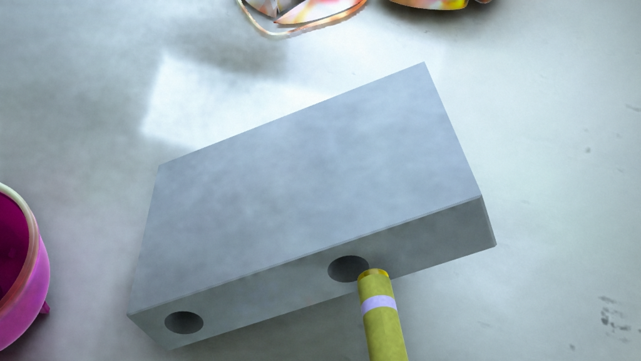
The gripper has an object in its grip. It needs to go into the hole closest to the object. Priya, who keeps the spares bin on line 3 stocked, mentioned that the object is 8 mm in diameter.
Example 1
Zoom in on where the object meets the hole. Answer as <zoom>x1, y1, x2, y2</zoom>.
<zoom>290, 171, 480, 361</zoom>
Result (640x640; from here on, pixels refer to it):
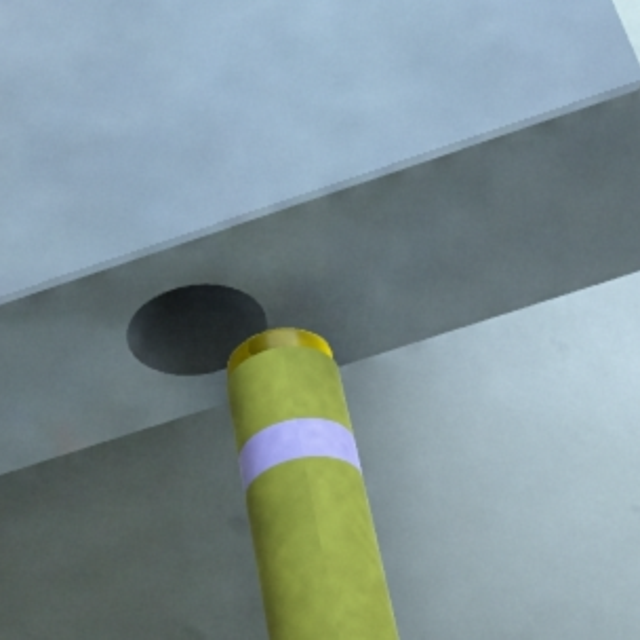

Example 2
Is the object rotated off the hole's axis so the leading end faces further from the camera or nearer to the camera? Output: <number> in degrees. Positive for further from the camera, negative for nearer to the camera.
-2

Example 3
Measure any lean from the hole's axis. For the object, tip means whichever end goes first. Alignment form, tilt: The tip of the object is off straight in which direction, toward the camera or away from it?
The tip is off straight by 2° toward the camera.

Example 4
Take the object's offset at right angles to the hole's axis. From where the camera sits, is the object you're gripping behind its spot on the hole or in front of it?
In front

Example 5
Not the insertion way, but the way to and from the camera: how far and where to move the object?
1.9 mm farther from the camera

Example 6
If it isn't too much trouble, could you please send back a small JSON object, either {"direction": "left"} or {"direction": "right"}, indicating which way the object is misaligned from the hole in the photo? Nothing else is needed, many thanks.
{"direction": "right"}

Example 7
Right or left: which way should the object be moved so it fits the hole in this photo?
left
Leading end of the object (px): (278, 357)
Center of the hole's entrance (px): (196, 330)
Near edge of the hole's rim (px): (188, 284)
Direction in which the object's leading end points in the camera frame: [-0.09, -0.67, 0.73]
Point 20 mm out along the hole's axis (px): (230, 562)
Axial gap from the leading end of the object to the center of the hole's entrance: 5.2 mm
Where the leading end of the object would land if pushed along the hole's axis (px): (268, 302)
